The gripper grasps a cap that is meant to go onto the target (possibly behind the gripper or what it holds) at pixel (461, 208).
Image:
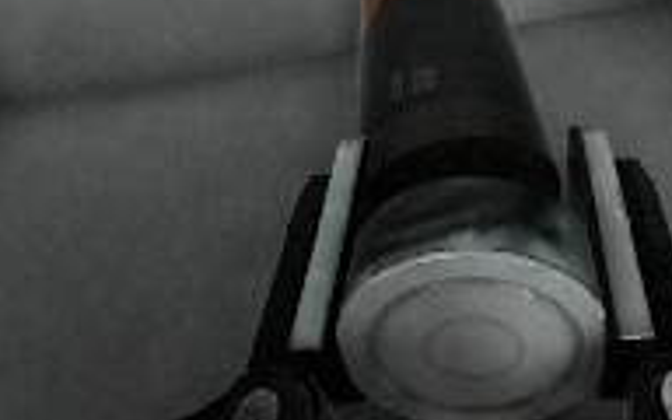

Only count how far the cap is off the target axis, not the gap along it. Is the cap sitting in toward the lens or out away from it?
in

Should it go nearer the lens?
No

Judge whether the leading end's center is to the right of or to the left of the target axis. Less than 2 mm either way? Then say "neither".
neither

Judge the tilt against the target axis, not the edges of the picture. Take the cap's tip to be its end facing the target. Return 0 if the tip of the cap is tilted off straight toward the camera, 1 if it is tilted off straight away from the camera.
1

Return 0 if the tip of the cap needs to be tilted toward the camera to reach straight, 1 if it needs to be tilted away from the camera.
0

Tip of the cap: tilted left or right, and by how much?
Right by 9°

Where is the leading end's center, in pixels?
(474, 267)

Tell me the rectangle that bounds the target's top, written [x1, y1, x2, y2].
[355, 136, 562, 268]

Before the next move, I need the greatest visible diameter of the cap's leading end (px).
242

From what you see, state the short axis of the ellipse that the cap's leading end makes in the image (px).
165

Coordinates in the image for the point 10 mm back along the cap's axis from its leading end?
(473, 329)

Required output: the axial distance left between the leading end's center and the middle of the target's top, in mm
13.5

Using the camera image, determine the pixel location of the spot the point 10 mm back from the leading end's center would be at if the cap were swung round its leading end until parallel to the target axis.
(484, 333)

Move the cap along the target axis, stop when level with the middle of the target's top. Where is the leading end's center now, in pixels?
(462, 194)

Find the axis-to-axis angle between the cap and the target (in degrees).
12
